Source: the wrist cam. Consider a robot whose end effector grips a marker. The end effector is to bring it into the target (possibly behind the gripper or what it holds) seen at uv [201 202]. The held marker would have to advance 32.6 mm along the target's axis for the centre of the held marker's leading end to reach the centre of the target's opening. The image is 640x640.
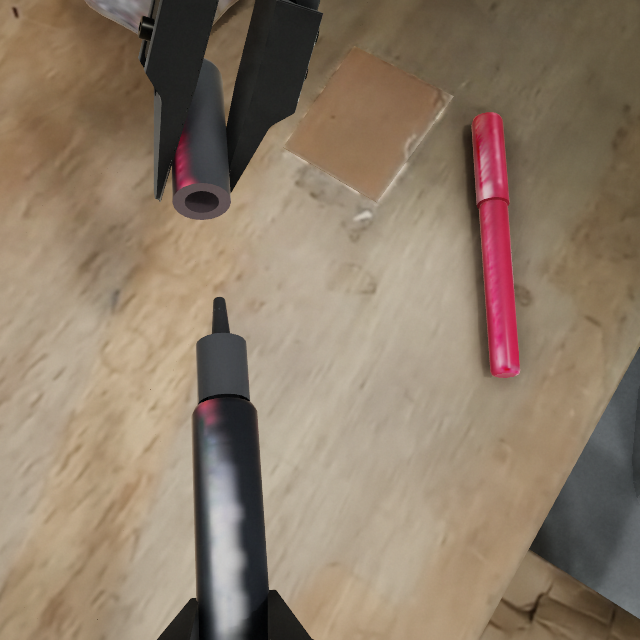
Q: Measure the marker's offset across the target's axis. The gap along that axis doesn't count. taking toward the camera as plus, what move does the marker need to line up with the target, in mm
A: -3 mm

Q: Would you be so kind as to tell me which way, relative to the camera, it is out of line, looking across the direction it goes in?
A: Toward the camera

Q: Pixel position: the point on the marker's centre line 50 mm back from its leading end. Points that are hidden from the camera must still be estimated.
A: x=228, y=504

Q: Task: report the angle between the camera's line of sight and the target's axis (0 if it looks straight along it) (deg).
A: 51 degrees

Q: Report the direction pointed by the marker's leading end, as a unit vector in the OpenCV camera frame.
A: [-0.11, -0.87, 0.48]

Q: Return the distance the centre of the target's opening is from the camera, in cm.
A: 20.2 cm

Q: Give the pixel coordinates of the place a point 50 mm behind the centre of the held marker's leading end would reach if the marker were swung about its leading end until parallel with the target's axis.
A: x=230, y=504

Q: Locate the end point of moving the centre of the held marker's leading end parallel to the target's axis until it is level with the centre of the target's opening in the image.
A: x=213, y=193
